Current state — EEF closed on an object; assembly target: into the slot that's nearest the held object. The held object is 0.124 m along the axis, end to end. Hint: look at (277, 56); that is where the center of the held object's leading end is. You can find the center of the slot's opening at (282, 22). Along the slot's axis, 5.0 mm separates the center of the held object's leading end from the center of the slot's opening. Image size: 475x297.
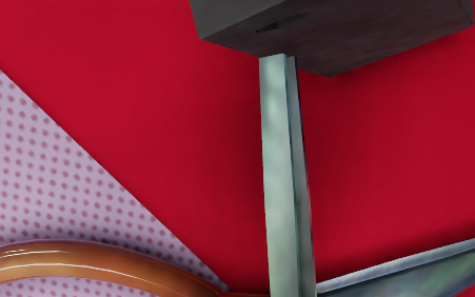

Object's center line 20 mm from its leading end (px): (285, 173)
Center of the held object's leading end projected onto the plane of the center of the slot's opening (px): (270, 24)
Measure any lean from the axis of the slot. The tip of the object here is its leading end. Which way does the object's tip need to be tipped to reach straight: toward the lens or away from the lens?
Toward the lens, by 2°.
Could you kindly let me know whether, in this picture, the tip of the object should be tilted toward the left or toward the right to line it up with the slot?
The tip should be tilted toward the left.
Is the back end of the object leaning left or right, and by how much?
Left, 9°
